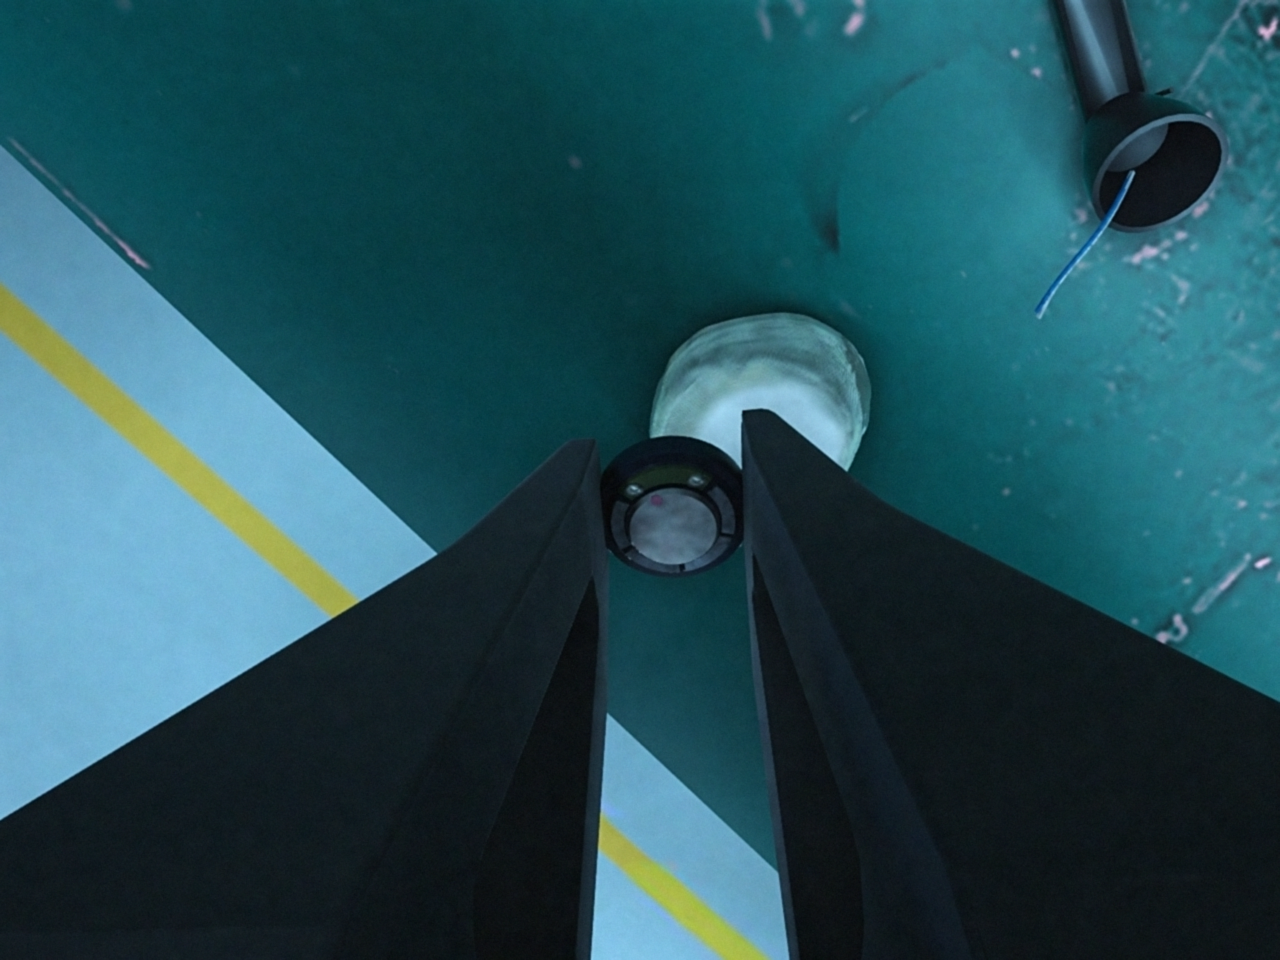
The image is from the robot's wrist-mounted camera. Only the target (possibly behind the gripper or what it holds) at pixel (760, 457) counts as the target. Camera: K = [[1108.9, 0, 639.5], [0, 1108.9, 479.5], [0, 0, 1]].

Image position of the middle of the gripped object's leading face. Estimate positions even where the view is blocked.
(672, 501)
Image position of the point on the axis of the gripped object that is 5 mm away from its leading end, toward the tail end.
(673, 529)
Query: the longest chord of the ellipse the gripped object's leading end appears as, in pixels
157
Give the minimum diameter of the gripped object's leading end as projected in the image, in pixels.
128
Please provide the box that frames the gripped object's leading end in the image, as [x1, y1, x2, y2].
[594, 434, 751, 563]
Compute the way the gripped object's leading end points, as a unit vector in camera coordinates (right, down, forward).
[0.02, -0.55, 0.83]
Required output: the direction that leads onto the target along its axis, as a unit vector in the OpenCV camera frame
[0.03, -0.51, 0.86]
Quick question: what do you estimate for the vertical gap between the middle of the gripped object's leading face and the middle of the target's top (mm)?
14.9
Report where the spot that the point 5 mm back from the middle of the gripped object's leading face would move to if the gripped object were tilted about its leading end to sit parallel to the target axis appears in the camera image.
(672, 527)
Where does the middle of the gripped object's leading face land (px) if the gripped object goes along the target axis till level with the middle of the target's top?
(673, 433)
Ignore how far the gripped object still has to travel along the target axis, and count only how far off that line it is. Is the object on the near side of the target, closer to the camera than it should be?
Yes
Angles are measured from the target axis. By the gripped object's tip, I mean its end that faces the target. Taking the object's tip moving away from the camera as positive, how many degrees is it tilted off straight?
-3°
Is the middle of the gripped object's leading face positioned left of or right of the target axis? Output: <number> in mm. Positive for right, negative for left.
-9.8
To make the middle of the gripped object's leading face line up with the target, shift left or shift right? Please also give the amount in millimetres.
9.8 mm right
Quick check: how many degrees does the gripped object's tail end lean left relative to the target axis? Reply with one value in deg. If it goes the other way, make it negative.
0
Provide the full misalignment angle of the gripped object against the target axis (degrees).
3
